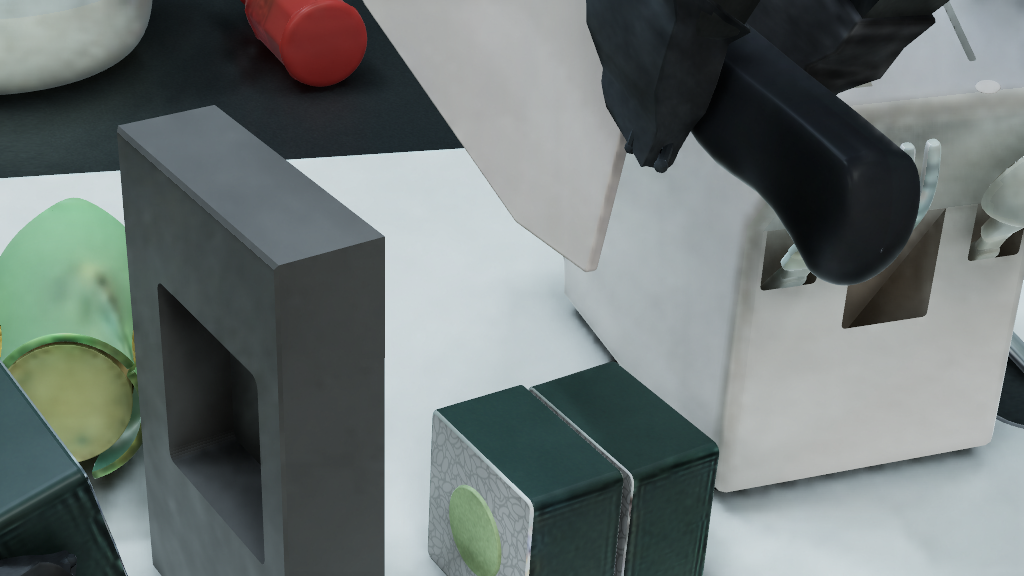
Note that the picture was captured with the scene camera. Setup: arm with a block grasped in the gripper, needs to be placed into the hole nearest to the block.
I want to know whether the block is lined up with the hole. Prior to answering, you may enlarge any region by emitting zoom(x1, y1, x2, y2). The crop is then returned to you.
zoom(0, 26, 550, 576)
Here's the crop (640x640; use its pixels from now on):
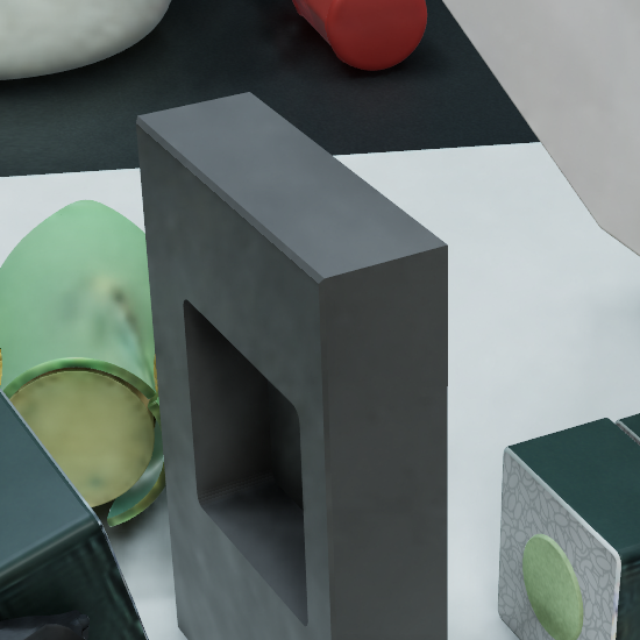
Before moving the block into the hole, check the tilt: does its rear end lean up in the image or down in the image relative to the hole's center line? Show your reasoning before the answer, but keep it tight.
Leading end at (81, 519)
10 mm back along its center line: (18, 555)
If it were straight, that would be at (14, 541)
The difference has a component of 15.5 px down in the image
At about 7.02 px/mm, that's 15.5 / 7.02 = 2.2 mm
Its rear end leans asin(2.2 / 10) = 13° that way, so its leading end points up in the image
So: down
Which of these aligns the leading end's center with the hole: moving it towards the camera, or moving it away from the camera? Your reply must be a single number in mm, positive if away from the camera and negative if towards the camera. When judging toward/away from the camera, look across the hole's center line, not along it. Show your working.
Leading end at (81, 519), hole at (244, 460)
Gap along the axis ≈ 24.5 mm
Pushed straight in, it lands at (236, 470)
Its miss has a component of 10.9 px away from the camera
Scale that way ≈ 2.28 px/mm
Offset = 10.9 / 2.28 = 4.8 mm
So: -4.8
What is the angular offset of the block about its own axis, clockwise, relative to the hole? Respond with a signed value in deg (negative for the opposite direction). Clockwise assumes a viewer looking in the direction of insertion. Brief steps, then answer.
Across its leading end, its midline runs from (26, 446) to (140, 598)
Matched to the hole, that would run from (33, 460) to (134, 584)
So it's rolled about 9° clockwise
So: 9
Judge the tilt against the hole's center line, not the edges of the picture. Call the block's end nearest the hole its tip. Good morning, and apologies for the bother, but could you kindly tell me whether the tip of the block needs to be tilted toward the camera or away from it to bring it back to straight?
Away
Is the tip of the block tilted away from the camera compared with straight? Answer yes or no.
no
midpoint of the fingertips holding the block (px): (25, 584)
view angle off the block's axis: 83°
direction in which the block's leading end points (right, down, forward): [0.79, -0.48, 0.38]
